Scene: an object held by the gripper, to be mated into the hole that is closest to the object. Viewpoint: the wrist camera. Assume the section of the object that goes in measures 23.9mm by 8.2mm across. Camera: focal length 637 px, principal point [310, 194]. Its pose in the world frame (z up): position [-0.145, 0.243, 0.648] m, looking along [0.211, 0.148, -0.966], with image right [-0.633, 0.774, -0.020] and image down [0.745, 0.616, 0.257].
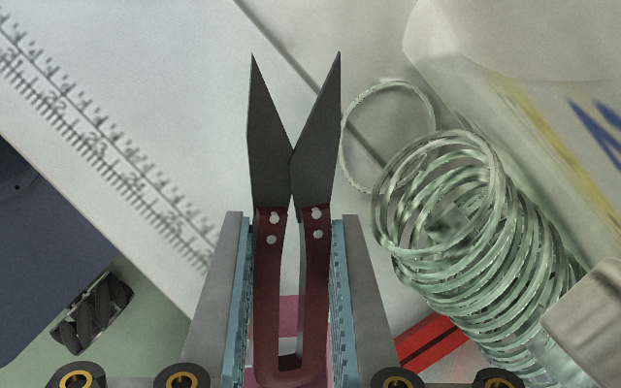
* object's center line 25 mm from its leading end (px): [288, 322]
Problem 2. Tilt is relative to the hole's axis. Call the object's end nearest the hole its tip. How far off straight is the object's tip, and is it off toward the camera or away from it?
16°, toward the camera
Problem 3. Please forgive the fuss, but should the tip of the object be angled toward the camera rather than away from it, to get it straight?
No
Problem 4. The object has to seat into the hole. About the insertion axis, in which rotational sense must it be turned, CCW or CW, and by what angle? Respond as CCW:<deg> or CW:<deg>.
CW:15
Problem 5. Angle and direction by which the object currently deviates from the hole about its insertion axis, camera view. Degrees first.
15° counterclockwise
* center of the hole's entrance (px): [269, 352]
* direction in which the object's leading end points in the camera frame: [-0.04, 0.87, 0.49]
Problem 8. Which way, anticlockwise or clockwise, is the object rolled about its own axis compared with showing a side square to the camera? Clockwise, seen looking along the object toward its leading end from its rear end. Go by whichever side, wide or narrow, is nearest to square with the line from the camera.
anticlockwise
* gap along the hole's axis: 4.0 mm
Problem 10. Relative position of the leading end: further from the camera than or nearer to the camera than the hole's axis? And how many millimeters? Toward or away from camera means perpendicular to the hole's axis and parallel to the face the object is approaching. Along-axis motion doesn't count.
14.1 mm nearer
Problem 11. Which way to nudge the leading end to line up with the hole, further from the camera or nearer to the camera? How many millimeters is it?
14.1 mm further
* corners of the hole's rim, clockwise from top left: [234, 342], [304, 338], [304, 362], [233, 365]
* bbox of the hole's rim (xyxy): [233, 338, 304, 365]
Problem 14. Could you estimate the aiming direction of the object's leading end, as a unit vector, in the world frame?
[0.78, 0.58, -0.25]
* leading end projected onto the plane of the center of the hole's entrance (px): [287, 385]
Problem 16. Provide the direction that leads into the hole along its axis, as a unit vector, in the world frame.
[0.62, 0.58, -0.53]
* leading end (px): [286, 380]
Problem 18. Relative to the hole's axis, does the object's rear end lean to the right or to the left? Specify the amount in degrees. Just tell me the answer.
10° right
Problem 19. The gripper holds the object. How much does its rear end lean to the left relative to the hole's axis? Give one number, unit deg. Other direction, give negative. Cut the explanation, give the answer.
-10
